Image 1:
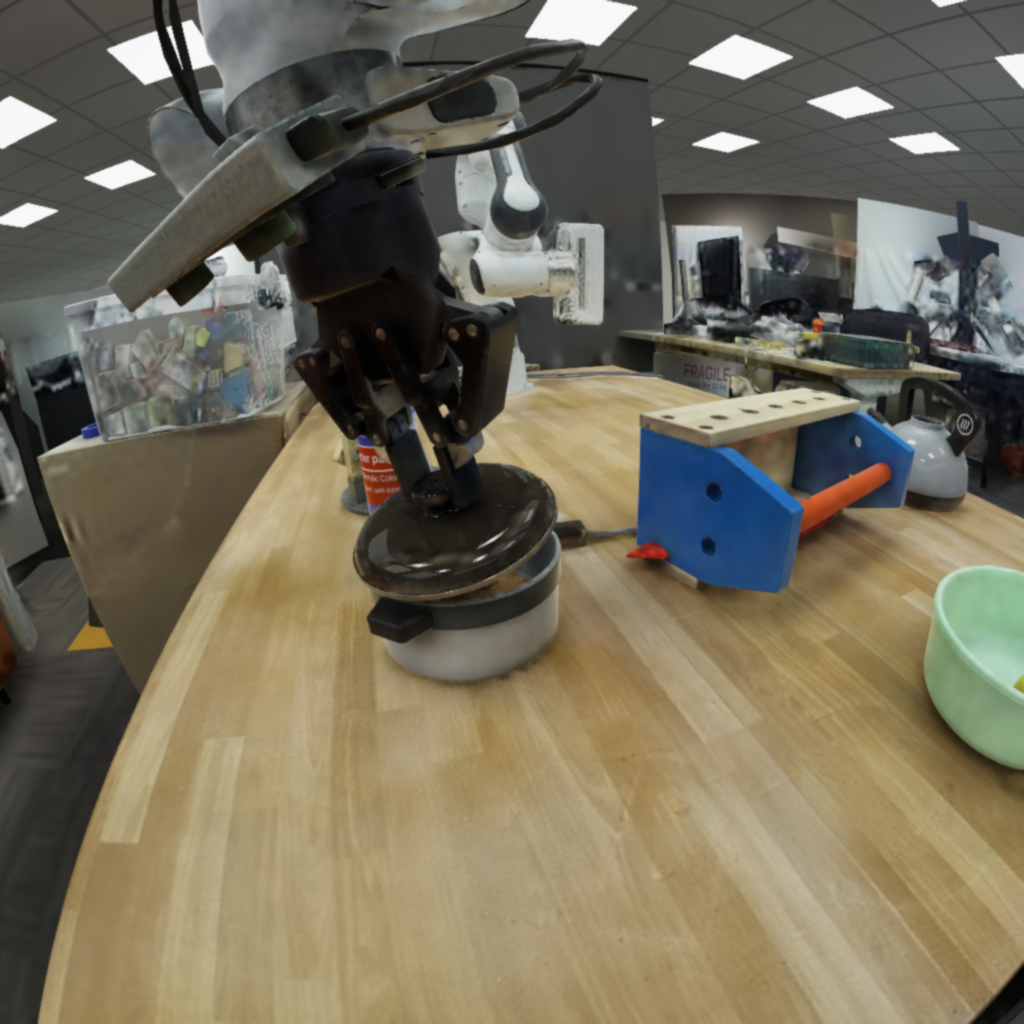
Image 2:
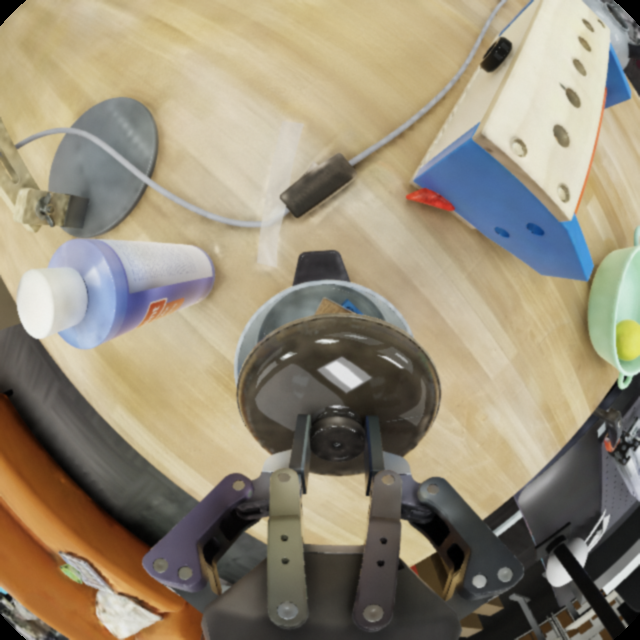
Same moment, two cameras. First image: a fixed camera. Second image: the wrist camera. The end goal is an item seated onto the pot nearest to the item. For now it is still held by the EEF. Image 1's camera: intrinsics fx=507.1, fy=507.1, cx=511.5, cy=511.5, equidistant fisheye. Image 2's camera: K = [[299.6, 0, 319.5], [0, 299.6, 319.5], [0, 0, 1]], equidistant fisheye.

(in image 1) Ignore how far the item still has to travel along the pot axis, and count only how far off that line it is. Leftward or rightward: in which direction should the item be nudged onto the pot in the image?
Rightward

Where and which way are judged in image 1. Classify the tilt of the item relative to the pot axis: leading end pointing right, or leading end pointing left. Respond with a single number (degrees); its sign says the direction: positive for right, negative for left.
12

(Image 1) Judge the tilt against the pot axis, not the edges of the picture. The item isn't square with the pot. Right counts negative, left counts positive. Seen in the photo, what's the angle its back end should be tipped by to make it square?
-12°

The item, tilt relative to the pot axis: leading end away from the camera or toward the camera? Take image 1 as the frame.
away

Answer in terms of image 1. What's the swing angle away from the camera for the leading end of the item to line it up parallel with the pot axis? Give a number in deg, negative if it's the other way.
-7

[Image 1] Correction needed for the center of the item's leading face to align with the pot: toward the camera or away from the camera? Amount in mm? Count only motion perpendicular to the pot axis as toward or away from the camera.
away, 13.7 mm

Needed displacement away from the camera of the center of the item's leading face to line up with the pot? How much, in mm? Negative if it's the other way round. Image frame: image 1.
13.7
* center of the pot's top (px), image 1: (460, 548)
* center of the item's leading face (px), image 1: (453, 528)
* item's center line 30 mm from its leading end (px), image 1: (437, 485)
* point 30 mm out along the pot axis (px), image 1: (455, 504)
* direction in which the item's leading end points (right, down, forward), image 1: [0.24, 0.82, 0.52]
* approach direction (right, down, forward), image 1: [0.06, 0.92, 0.40]
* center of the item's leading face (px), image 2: (338, 407)
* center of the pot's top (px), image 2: (327, 375)
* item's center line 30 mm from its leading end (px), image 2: (338, 443)
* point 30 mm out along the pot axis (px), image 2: (329, 395)
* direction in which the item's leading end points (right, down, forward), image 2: [0.06, -0.41, 0.91]
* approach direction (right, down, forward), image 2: [-0.02, -0.20, 0.98]
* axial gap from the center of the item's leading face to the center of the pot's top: 20.5 mm
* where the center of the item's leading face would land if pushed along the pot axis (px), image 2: (336, 392)
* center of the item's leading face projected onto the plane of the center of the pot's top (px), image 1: (457, 558)

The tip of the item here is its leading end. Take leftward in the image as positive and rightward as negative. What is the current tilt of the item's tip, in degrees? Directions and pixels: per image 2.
-6°

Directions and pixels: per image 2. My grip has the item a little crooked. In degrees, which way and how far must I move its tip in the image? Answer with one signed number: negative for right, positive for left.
6°
